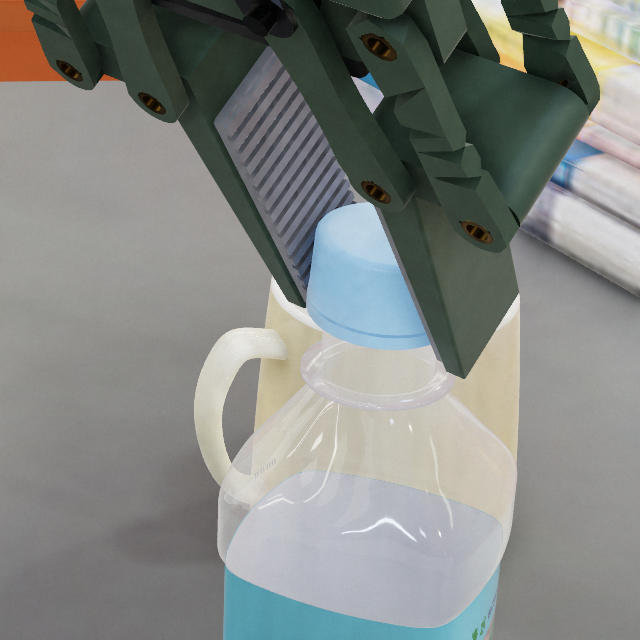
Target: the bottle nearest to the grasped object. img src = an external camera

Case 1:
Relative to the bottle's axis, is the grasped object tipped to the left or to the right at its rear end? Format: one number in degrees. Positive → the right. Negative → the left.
4
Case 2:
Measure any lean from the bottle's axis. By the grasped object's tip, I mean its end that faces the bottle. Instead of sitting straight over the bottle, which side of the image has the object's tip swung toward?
Left
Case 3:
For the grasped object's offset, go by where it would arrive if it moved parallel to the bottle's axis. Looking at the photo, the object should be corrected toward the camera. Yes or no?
No
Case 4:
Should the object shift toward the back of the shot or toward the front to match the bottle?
Toward the back
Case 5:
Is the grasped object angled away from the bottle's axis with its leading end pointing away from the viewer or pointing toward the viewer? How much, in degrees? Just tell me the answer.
2° away
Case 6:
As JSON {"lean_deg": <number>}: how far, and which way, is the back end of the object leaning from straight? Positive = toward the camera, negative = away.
{"lean_deg": 2}
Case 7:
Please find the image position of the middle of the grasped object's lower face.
(379, 312)
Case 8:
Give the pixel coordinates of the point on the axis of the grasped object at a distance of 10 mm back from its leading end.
(385, 270)
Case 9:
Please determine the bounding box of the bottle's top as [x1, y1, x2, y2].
[301, 329, 454, 405]
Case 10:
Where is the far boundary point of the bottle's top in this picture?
(380, 329)
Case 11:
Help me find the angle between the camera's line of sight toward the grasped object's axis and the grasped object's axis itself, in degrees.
61
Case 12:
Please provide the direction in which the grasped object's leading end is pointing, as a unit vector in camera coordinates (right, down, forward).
[-0.10, 0.86, 0.49]
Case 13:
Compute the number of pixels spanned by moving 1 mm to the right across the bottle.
4.6
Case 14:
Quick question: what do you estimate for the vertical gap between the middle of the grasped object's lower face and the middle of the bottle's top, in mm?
13.9
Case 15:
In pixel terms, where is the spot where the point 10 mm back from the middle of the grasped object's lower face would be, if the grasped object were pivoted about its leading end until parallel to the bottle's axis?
(382, 269)
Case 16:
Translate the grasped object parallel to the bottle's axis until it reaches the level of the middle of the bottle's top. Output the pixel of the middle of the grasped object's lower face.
(376, 370)
